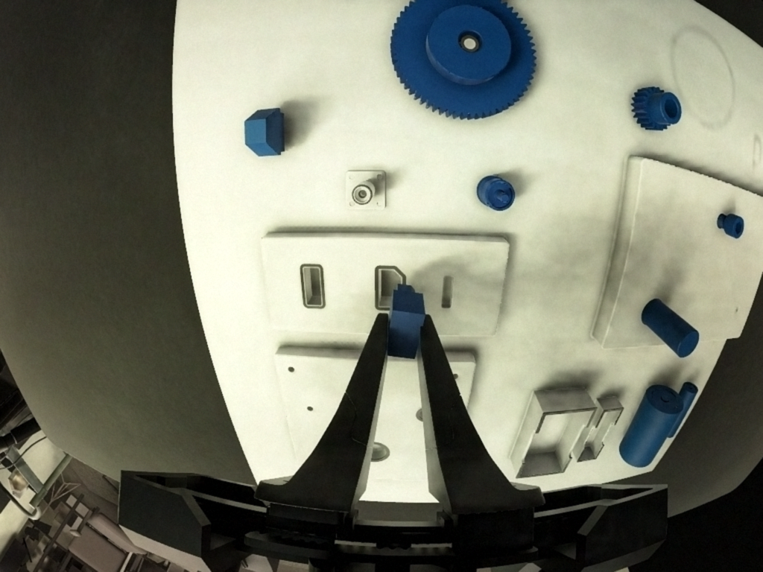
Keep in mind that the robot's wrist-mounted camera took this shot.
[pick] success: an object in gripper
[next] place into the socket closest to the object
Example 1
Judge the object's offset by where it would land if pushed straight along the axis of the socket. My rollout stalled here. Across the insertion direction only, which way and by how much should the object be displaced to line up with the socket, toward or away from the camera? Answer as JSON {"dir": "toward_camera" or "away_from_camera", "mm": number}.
{"dir": "toward_camera", "mm": 1.3}
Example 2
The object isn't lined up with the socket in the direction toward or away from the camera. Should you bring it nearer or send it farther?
Nearer
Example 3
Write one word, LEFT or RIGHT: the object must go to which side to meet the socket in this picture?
LEFT
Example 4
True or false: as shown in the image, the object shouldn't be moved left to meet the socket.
False
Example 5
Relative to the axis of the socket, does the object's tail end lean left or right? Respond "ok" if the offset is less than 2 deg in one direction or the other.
ok
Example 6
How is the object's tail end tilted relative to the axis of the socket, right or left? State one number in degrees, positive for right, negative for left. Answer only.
+1
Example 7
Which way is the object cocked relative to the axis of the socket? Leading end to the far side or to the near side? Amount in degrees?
4 deg to the near side
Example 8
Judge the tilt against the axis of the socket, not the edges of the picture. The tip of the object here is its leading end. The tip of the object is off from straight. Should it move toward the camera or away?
away
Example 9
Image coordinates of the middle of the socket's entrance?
[390, 288]
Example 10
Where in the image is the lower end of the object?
[403, 301]
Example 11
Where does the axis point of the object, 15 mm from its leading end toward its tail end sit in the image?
[403, 319]
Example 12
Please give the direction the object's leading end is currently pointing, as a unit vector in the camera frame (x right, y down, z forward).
[0.05, -0.46, 0.89]
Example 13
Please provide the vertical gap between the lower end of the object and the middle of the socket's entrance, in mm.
10.2
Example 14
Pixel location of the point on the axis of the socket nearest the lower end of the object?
[389, 298]
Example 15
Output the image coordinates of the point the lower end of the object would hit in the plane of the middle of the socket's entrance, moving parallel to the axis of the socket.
[403, 291]
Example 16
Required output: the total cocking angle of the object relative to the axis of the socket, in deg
4
